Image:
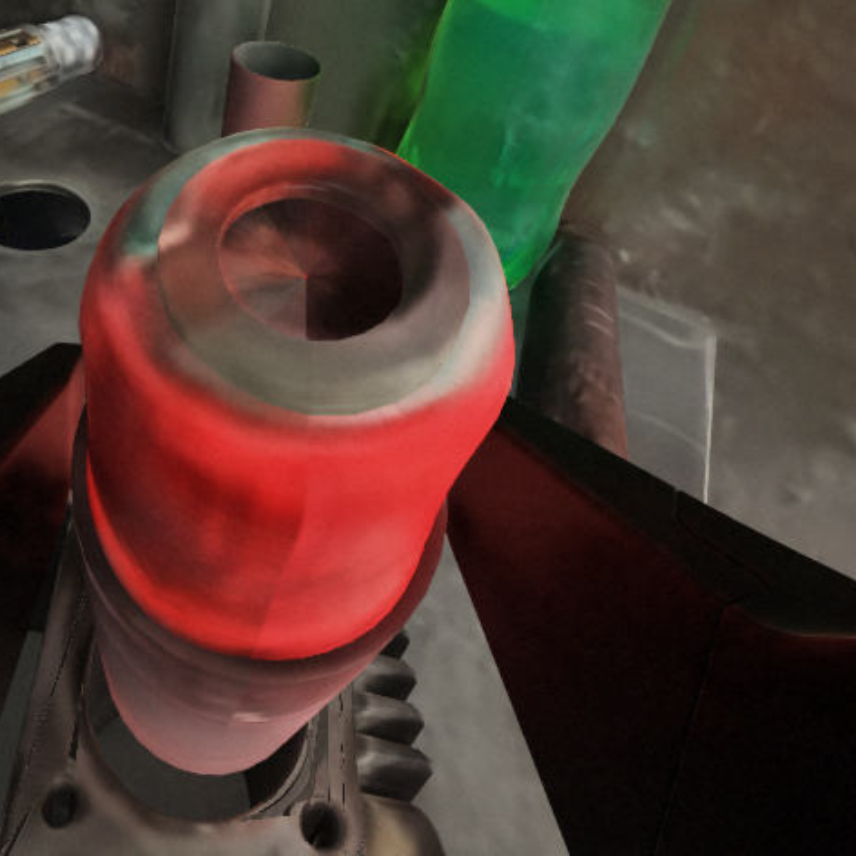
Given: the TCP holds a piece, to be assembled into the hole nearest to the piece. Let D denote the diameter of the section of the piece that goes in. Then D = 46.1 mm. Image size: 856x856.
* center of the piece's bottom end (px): [209, 638]
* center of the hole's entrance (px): [197, 681]
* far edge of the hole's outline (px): [226, 578]
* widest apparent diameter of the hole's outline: 251 px
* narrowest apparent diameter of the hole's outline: 216 px
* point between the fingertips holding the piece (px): [240, 391]
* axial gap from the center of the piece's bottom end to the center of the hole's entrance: 8.9 mm
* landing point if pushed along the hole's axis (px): [204, 658]
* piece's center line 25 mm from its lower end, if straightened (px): [227, 576]

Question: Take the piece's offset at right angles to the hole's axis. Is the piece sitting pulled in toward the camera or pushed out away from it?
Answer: Pushed out away from the camera, 4.9 mm.

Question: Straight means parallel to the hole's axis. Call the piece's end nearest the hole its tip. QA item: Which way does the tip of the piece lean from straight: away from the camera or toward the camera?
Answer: The tip leans 14° away from the camera.
